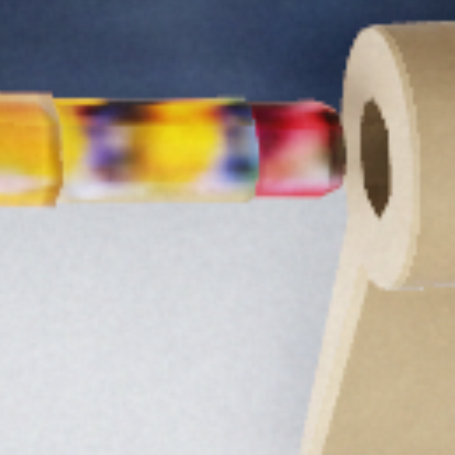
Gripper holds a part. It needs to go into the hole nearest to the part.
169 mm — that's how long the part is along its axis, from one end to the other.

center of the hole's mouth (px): [375, 158]
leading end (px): [338, 150]
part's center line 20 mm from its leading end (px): [87, 146]
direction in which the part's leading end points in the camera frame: [0.99, 0.02, 0.14]
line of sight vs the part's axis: 76°
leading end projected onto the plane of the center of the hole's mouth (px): [373, 148]
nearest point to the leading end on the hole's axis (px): [340, 160]
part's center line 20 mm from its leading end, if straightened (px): [87, 165]

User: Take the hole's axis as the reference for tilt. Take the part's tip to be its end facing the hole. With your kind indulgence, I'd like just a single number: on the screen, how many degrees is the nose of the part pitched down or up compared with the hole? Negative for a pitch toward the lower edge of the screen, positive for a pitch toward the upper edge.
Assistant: -4°

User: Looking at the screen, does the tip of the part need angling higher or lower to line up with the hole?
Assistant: Higher

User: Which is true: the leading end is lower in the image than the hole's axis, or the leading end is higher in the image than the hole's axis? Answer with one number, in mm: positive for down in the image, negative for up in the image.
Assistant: -0.8

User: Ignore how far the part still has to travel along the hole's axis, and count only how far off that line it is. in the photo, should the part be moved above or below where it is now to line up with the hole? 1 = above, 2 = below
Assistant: 2
